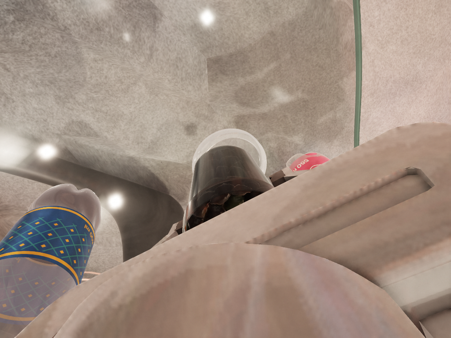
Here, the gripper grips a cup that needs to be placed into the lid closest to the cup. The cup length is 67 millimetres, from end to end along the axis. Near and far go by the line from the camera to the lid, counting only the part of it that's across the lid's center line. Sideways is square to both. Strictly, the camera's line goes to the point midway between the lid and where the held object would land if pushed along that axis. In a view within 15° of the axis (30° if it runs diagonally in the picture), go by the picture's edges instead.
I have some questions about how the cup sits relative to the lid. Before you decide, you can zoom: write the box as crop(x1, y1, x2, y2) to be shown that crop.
crop(140, 70, 300, 230)
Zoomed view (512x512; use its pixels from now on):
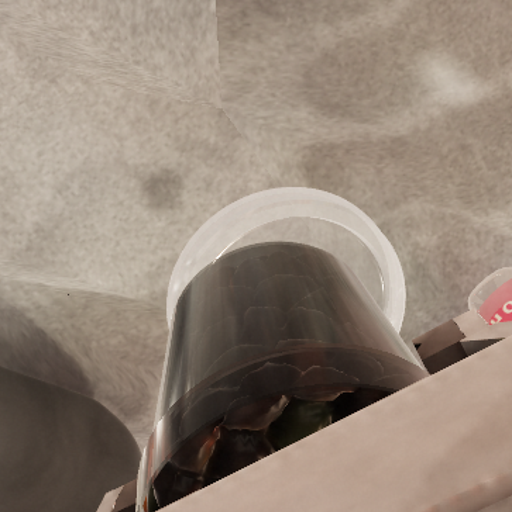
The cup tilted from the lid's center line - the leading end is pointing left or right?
right
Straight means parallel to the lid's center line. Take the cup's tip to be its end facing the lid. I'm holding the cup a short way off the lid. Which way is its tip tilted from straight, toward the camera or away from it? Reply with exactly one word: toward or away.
toward
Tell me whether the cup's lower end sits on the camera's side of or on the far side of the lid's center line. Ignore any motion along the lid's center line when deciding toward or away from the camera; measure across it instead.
camera's side
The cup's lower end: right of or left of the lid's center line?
left
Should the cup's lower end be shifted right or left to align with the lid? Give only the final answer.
right
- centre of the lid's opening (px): (294, 316)
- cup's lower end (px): (271, 328)
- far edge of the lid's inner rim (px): (338, 390)
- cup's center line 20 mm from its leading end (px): (282, 375)
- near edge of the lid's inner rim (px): (244, 233)
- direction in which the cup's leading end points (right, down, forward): [-0.13, -0.53, 0.84]
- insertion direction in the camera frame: [-0.24, -0.41, 0.88]
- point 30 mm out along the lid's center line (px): (325, 365)
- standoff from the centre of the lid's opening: 24.1 mm
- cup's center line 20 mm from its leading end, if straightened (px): (292, 365)
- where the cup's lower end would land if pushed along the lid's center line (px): (250, 291)
